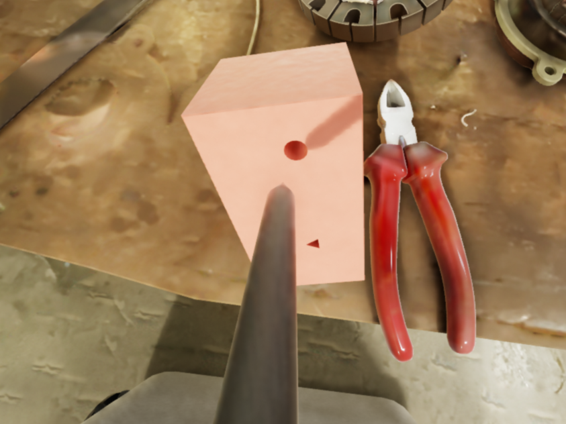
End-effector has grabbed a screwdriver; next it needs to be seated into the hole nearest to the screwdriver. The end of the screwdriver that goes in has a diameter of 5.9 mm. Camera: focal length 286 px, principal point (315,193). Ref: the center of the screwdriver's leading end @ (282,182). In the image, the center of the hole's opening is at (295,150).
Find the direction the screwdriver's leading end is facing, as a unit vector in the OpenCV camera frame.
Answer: [-0.08, -0.35, 0.93]

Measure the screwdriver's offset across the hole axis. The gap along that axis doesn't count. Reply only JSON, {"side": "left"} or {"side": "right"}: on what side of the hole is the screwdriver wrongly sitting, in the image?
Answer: {"side": "left"}

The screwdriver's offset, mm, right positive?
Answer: -2.7 mm

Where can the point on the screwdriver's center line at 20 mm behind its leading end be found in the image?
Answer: (279,216)

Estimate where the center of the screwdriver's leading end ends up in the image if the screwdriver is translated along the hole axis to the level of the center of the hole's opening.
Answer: (286,147)

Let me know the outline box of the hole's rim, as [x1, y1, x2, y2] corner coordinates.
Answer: [284, 140, 307, 160]

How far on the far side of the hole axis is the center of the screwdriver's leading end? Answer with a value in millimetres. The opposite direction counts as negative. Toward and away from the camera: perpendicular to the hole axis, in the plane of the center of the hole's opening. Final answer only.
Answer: -0.8

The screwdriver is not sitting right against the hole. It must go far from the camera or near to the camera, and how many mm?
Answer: Far from the camera, by 0.8 mm.

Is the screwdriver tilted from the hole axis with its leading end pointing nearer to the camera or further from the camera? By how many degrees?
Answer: 21.8° further

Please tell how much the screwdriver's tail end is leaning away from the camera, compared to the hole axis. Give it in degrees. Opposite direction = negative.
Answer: -21.8

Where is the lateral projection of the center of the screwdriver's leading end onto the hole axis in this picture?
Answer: (293,185)

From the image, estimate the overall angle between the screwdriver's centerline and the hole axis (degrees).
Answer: 21.8
